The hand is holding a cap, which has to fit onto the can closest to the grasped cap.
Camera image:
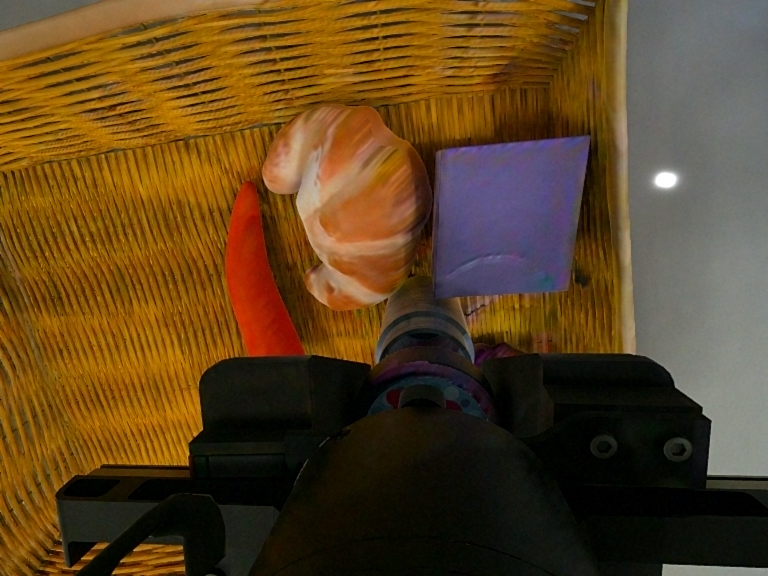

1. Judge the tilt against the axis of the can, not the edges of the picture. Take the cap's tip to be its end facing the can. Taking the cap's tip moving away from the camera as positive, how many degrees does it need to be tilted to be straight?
-6.1°
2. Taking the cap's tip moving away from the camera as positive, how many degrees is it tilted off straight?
6.1°
